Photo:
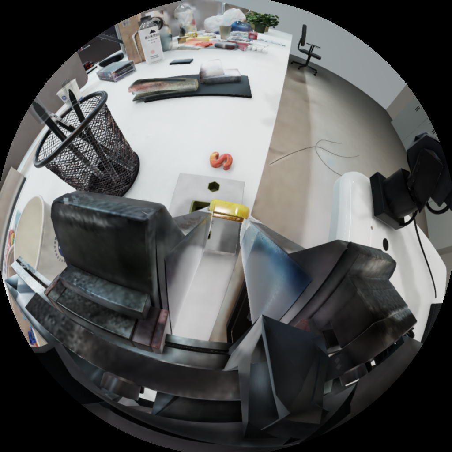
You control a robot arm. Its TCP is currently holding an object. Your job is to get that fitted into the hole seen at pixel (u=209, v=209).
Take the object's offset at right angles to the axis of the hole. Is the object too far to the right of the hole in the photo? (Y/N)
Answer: Y
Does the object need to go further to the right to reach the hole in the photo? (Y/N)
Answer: N
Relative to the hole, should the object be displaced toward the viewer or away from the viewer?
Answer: Away from the viewer
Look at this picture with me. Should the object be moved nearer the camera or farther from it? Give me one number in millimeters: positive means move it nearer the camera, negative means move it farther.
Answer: -10.4 mm
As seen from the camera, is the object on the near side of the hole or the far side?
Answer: near
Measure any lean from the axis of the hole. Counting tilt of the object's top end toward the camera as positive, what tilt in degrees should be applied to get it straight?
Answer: -9°
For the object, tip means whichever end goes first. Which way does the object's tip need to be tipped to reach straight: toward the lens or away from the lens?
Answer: Toward the lens, by 9°.
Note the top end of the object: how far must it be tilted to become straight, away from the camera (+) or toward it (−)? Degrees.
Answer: 9°
